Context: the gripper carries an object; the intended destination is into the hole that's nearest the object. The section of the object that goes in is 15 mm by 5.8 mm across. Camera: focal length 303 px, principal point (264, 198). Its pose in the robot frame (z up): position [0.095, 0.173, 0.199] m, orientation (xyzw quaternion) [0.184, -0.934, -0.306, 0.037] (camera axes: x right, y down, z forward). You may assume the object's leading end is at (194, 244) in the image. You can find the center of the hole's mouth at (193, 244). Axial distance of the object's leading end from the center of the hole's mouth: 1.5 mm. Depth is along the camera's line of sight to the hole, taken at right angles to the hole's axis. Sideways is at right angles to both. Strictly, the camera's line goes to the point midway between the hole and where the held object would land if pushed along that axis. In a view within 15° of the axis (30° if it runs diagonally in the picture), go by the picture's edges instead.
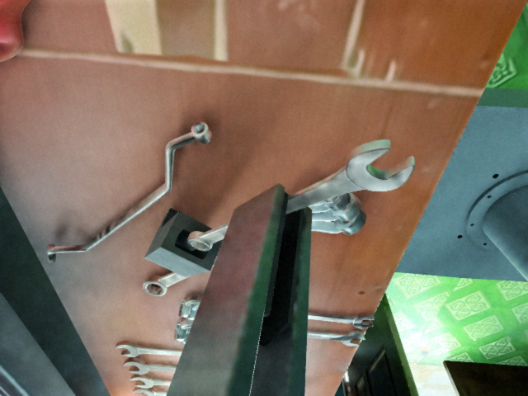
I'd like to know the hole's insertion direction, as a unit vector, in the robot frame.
[0.22, 0.85, -0.49]
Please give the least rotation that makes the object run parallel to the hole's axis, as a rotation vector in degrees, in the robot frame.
[-7, 7, 8]
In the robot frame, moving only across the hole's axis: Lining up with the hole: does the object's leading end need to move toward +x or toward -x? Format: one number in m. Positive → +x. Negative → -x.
+0.0002
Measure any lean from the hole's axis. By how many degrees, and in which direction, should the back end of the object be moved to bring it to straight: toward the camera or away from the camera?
13°, toward the camera
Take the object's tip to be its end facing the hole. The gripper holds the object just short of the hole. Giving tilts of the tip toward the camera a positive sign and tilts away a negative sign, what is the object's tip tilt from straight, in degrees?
+13°
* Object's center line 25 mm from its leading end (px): (216, 234)
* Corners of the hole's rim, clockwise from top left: (182, 228), (211, 243), (203, 260), (173, 245)
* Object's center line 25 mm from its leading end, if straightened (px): (208, 237)
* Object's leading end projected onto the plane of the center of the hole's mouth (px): (193, 244)
